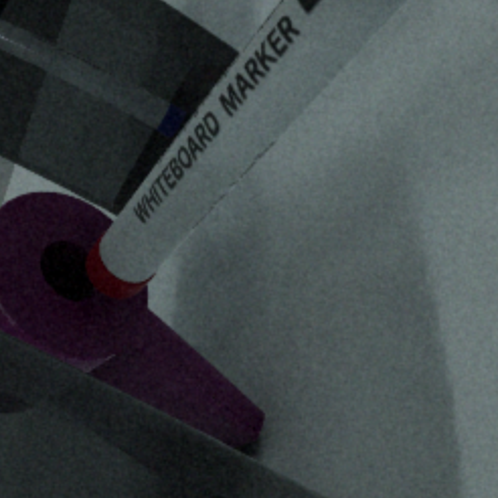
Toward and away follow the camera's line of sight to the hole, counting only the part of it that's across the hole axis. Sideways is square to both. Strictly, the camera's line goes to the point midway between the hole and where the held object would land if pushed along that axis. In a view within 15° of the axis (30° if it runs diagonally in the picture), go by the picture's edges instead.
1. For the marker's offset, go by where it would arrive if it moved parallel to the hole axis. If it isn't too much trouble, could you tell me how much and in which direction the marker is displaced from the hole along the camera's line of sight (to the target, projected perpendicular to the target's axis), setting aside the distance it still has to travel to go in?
3.7 mm away from the camera
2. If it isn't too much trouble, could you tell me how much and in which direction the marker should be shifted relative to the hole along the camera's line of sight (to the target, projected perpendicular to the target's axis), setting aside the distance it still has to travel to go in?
3.7 mm toward the camera
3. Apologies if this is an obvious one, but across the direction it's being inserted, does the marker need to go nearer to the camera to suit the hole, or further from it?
nearer
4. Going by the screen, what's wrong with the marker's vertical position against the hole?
It's low
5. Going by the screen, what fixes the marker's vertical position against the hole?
Bring it higher
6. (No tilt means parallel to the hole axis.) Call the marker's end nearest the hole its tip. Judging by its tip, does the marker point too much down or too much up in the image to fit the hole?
down
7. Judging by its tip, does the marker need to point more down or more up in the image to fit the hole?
up
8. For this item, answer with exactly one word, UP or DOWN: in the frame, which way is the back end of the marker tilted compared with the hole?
UP
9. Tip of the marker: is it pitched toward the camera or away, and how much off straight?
Away, 8°
